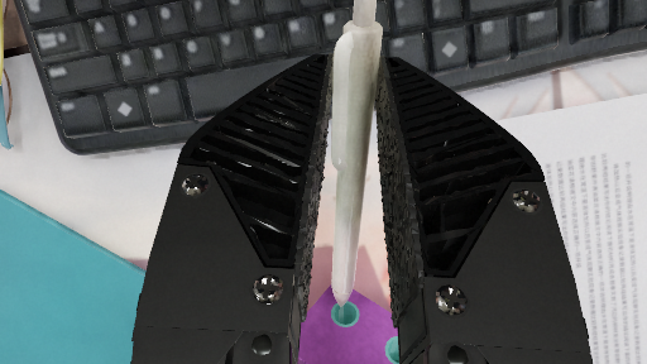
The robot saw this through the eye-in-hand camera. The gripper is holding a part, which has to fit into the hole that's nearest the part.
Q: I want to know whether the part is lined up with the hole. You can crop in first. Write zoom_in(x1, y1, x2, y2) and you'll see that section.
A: zoom_in(270, 200, 400, 330)
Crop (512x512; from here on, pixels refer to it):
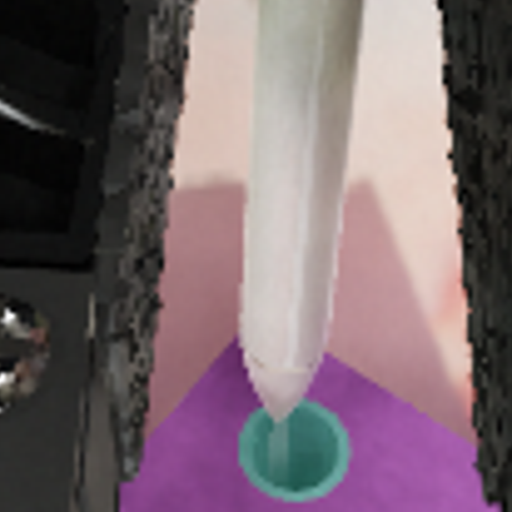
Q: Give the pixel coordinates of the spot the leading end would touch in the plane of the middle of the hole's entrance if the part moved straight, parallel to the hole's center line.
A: [276, 450]
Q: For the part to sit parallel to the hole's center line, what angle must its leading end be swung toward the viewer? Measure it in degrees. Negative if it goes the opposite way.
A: -1
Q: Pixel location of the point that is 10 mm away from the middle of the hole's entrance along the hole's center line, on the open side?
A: [297, 406]
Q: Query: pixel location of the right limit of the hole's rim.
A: [340, 452]
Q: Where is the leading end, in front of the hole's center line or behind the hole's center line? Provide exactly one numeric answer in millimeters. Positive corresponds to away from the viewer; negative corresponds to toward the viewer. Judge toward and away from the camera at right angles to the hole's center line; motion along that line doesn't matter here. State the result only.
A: -0.6
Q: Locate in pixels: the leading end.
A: [277, 416]
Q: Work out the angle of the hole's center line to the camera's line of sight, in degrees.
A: 29°
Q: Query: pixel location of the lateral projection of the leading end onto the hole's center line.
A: [296, 413]
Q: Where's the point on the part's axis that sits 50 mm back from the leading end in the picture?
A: [297, 150]
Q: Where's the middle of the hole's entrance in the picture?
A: [294, 448]
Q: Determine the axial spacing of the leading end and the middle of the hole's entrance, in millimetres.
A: 8.4 mm
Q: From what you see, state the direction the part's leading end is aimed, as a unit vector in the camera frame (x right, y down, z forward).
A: [-0.01, 0.75, 0.66]
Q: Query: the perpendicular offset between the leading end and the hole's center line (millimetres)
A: 2.4 mm
